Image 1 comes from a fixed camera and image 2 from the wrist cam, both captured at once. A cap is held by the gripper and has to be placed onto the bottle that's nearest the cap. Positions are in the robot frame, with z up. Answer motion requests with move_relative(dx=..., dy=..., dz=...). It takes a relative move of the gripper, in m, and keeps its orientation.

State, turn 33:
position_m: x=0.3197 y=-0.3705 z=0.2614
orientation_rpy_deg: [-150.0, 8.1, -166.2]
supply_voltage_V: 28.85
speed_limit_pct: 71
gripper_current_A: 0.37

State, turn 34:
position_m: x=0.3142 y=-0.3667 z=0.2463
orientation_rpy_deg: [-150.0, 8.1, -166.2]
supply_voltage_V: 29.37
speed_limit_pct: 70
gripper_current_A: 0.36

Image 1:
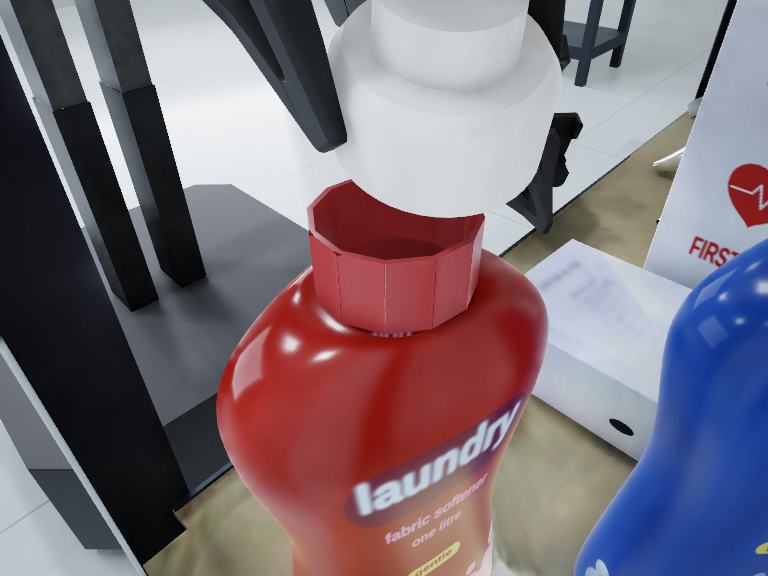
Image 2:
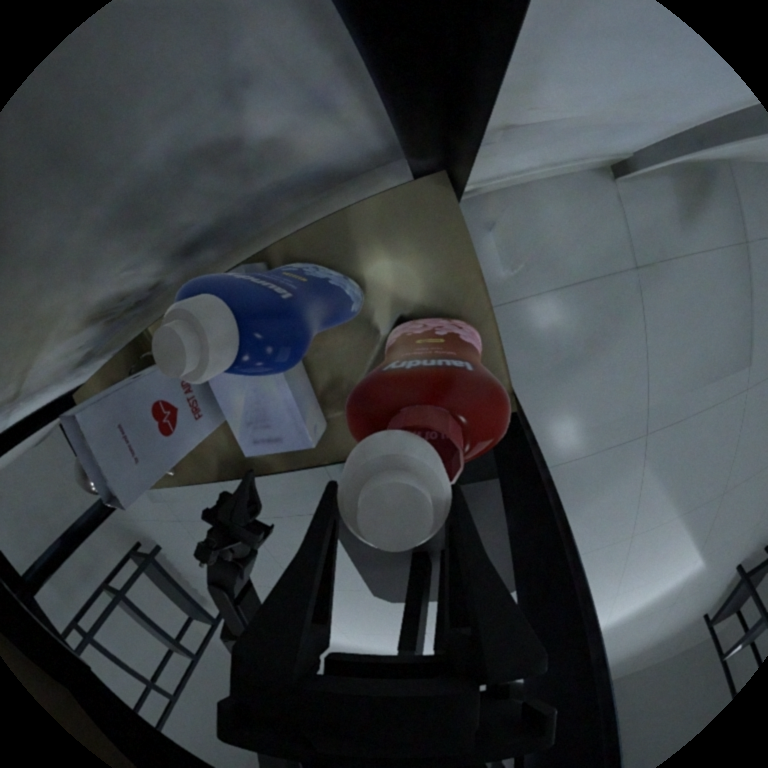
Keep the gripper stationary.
move_relative(dx=0.0000, dy=0.0000, dz=0.0000)

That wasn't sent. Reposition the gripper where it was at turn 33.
move_relative(dx=0.0055, dy=-0.0038, dz=0.0151)
